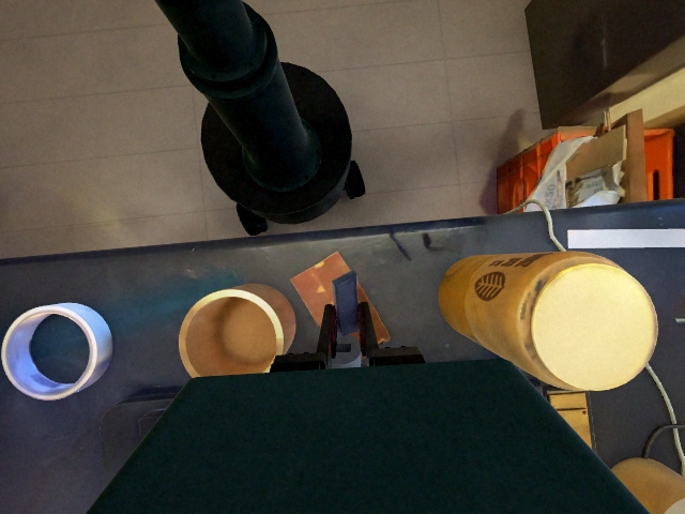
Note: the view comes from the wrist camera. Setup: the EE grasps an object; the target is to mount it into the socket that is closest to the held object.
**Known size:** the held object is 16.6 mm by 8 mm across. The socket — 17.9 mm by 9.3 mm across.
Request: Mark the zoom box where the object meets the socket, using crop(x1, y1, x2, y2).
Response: crop(290, 260, 420, 390)
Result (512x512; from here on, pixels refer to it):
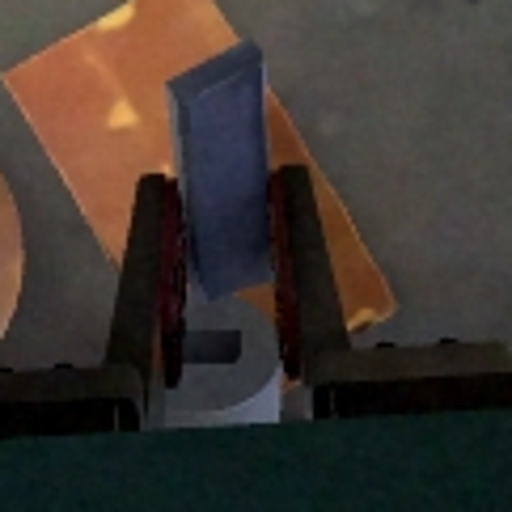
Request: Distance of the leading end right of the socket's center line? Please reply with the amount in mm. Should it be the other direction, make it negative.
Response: 7
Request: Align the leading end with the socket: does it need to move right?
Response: no
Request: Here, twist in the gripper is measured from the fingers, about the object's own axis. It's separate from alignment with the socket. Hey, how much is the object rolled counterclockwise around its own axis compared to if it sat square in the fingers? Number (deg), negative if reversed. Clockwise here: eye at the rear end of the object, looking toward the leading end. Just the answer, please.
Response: 19
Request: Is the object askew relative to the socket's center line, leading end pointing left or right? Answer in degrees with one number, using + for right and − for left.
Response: 5
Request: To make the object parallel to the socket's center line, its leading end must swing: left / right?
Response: left
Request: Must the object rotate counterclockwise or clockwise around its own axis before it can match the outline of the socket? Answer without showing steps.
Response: clockwise
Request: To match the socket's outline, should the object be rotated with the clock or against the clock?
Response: with
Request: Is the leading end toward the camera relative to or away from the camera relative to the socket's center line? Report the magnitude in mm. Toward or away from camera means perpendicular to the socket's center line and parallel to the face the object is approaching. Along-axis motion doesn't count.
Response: toward, 5 mm
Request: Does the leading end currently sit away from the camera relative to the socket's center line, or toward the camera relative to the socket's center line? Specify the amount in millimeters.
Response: toward, 5 mm
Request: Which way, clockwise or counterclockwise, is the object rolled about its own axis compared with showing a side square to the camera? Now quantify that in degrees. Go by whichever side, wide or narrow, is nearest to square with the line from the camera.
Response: counterclockwise, 17 degrees
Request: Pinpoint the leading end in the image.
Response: (233, 284)
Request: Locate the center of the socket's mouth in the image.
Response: (198, 346)
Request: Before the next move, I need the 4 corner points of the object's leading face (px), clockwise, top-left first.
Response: (187, 283), (264, 260), (280, 285), (200, 310)
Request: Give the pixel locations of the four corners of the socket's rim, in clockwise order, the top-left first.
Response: (157, 330), (240, 330), (241, 363), (155, 363)
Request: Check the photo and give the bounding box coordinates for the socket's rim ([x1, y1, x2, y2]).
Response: [155, 330, 241, 363]
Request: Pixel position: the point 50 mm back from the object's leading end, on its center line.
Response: (215, 68)
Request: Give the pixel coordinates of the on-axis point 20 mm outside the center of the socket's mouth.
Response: (198, 273)
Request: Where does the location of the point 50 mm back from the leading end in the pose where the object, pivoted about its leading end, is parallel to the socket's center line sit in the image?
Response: (237, 66)
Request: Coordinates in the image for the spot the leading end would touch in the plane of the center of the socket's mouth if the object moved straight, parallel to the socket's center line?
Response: (232, 364)
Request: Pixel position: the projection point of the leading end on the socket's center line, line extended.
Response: (198, 267)
